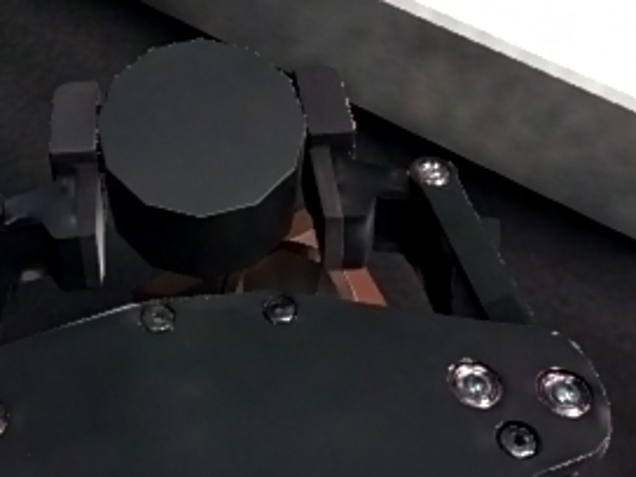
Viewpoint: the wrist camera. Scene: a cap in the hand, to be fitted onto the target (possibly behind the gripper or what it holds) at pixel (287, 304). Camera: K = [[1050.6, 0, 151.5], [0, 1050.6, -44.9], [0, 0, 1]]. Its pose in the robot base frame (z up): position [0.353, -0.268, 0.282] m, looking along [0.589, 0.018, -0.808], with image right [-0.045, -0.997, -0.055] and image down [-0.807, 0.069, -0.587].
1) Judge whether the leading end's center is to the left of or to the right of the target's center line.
left
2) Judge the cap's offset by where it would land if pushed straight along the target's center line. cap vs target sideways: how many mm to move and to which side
16 mm, right
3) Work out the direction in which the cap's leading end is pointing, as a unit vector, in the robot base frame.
[-0.11, 0.01, -0.99]
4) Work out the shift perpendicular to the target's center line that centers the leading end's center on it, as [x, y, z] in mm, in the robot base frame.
[-18.0, -13.8, 0.0]
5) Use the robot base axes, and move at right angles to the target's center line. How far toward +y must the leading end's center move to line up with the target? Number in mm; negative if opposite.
-14
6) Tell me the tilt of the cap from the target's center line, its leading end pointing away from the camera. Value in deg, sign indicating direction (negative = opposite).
-6
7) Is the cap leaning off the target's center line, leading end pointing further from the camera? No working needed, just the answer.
no
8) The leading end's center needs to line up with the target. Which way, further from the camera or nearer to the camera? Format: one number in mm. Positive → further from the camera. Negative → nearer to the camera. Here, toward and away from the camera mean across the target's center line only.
-16
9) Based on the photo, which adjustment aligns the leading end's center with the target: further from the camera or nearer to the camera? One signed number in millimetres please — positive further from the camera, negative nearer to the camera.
-16
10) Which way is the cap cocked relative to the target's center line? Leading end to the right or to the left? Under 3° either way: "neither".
neither
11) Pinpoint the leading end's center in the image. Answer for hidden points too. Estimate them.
[202, 188]
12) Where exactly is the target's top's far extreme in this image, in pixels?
[289, 237]
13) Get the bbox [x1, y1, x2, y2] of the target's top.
[219, 238, 357, 375]
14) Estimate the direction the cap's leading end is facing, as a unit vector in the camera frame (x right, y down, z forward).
[0.05, 0.67, 0.74]
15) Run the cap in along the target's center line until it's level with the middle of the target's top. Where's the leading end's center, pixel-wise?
[203, 214]
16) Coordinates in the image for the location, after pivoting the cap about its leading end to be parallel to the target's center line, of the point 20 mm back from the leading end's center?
[200, 139]
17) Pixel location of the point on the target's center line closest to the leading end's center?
[291, 282]
